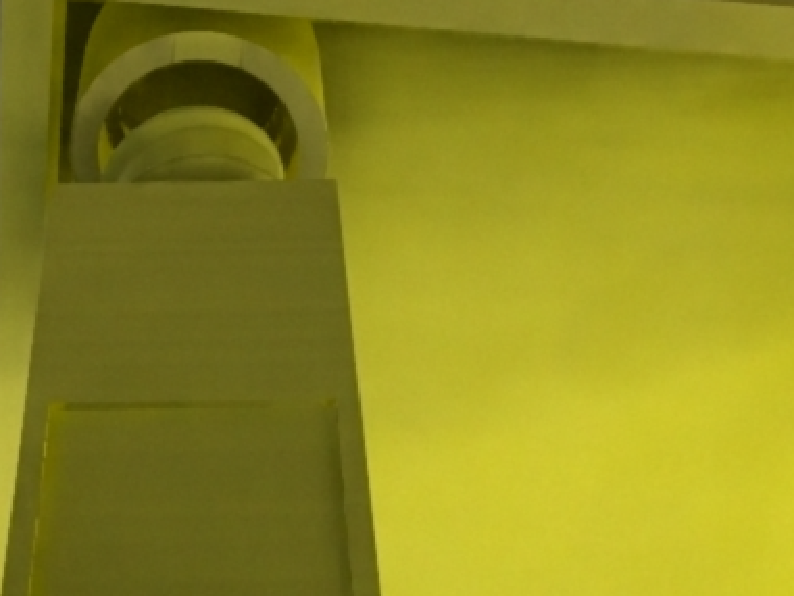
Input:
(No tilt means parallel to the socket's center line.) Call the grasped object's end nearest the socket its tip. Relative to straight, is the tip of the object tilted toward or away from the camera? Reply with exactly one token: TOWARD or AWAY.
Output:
TOWARD
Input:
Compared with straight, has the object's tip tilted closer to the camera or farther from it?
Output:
Closer to the camera.
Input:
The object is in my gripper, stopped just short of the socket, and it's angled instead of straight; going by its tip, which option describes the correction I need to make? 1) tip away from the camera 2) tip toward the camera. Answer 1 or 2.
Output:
1
